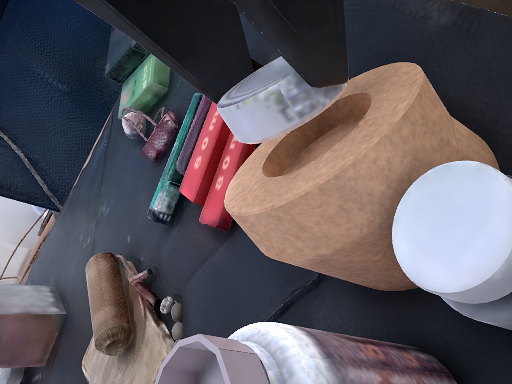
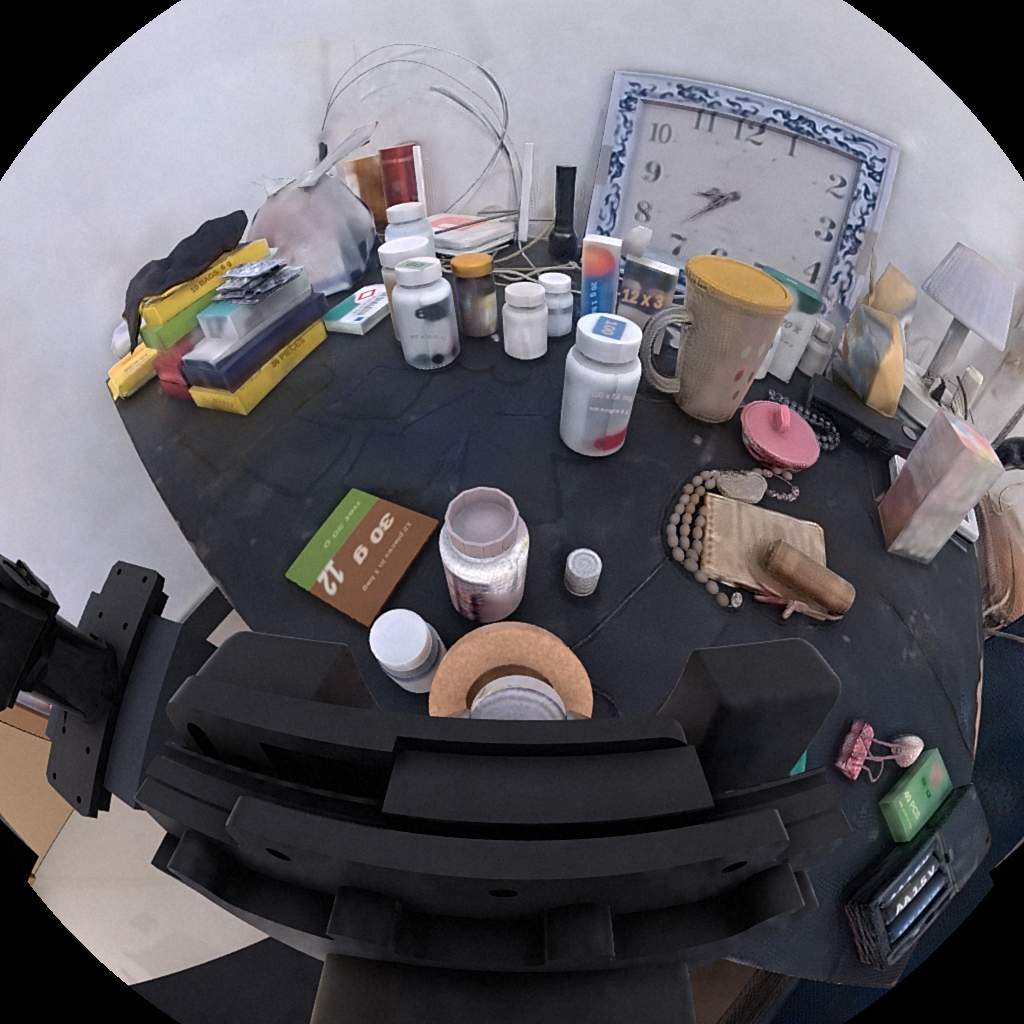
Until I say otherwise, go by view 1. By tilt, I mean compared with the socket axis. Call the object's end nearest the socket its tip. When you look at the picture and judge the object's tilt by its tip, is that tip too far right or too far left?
The tip is too far left.
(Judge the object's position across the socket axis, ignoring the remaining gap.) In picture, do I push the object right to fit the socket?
Yes
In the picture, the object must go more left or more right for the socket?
More right
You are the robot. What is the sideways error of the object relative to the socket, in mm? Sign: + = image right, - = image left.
-1 mm
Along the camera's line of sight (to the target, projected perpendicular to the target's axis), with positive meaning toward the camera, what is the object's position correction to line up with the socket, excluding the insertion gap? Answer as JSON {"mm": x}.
{"mm": 2}
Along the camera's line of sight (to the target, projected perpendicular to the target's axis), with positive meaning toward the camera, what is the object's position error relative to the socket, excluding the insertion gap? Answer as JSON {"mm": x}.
{"mm": -2}
